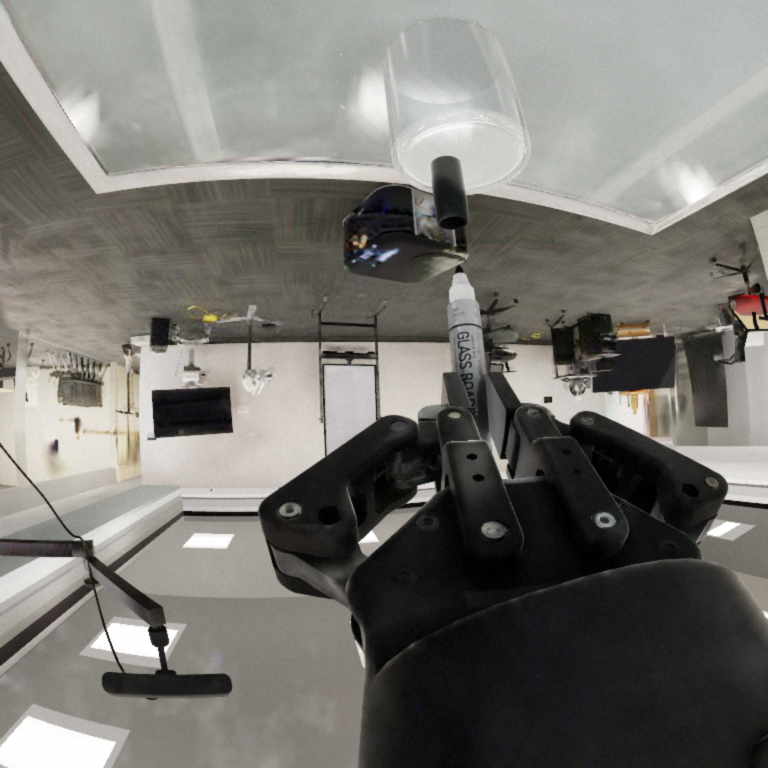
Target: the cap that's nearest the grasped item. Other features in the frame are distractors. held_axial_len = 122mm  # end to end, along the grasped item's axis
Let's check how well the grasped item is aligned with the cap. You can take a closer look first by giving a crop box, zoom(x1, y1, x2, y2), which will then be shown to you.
zoom(390, 180, 530, 320)
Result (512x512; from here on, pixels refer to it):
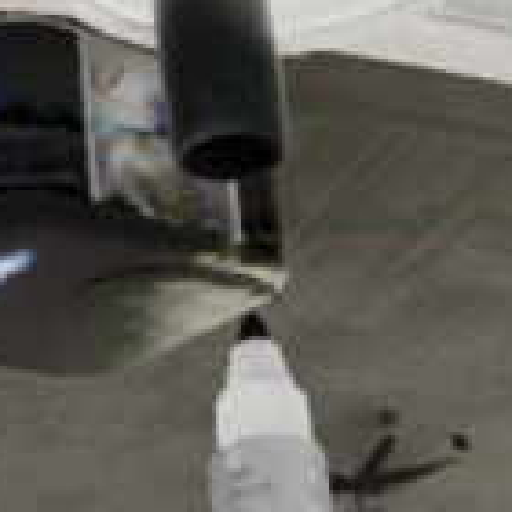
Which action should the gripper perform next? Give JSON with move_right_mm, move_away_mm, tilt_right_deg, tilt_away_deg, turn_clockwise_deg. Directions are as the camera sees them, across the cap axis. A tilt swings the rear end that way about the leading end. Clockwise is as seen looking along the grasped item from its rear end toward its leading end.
{"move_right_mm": -0.4, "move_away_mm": -9.8, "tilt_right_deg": -1, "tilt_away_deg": 13, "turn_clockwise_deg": 0}
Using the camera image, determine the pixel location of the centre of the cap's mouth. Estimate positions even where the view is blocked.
[231, 156]
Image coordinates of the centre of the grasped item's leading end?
[250, 313]
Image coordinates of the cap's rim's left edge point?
[182, 161]
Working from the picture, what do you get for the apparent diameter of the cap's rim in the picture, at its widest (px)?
96 px
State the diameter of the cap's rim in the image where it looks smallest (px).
45 px
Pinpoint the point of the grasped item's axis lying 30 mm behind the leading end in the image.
[271, 502]
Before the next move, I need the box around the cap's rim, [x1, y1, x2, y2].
[182, 133, 278, 179]
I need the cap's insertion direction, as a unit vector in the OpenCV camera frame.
[-0.04, -0.99, 0.10]
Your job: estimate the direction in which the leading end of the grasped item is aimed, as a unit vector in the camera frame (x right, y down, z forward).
[-0.01, -0.95, 0.31]
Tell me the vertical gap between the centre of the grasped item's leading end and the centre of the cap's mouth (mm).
20.1 mm
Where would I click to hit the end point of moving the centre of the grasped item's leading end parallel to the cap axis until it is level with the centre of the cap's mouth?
[237, 188]
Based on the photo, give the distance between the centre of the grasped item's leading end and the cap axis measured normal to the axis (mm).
9.8 mm
